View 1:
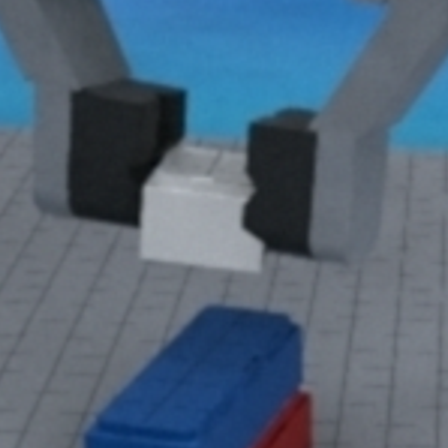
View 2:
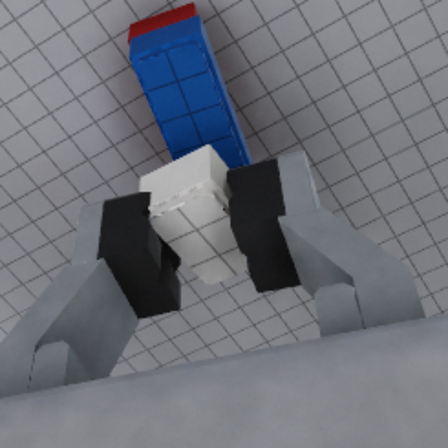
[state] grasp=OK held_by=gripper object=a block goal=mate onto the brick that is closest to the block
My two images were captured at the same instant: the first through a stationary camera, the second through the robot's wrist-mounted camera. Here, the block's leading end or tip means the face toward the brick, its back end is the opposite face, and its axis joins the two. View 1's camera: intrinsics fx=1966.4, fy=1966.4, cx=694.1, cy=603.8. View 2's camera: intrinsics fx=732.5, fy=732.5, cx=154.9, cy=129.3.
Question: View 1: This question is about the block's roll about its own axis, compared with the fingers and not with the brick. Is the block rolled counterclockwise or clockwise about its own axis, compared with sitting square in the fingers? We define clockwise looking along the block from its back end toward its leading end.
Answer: Counterclockwise
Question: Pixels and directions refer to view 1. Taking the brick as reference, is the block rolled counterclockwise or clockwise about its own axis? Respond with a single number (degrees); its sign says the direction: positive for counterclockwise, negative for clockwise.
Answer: 13.0
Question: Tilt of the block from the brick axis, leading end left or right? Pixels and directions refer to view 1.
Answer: Left
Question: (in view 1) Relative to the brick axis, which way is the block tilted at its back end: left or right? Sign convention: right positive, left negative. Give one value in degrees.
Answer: 5.4
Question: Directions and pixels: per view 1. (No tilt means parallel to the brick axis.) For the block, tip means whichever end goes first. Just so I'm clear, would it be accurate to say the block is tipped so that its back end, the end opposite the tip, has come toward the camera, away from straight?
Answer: No
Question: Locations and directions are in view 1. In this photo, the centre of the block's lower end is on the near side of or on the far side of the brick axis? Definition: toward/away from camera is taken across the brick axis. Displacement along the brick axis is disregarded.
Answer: Far side
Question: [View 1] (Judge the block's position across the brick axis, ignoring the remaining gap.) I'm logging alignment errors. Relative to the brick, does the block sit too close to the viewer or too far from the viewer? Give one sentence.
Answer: It sits too far from the viewer.
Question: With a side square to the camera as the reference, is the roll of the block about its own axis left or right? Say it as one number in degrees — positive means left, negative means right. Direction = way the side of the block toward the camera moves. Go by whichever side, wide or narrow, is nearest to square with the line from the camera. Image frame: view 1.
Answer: 4.8
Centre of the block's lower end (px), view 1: [209, 246]
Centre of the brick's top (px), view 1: [199, 361]
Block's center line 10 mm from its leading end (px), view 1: [214, 175]
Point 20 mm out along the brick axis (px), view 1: [194, 225]
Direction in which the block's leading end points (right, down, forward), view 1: [-0.15, 0.92, 0.36]
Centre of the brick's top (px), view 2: [202, 144]
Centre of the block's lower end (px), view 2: [206, 199]
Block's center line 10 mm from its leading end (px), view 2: [207, 236]
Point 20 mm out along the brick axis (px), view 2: [206, 197]
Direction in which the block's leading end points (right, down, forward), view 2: [0.03, -0.61, 0.79]
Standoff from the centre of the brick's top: 1.6 cm
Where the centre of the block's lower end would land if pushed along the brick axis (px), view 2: [203, 157]
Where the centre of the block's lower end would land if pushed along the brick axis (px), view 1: [212, 354]
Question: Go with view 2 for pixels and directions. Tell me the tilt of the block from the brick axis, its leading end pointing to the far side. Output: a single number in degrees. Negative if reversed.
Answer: -8.1
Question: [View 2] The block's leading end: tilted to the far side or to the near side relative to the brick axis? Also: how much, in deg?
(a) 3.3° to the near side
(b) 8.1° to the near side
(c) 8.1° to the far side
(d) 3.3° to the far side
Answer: b
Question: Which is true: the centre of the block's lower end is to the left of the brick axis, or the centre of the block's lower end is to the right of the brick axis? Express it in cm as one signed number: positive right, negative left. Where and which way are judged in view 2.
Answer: 0.0
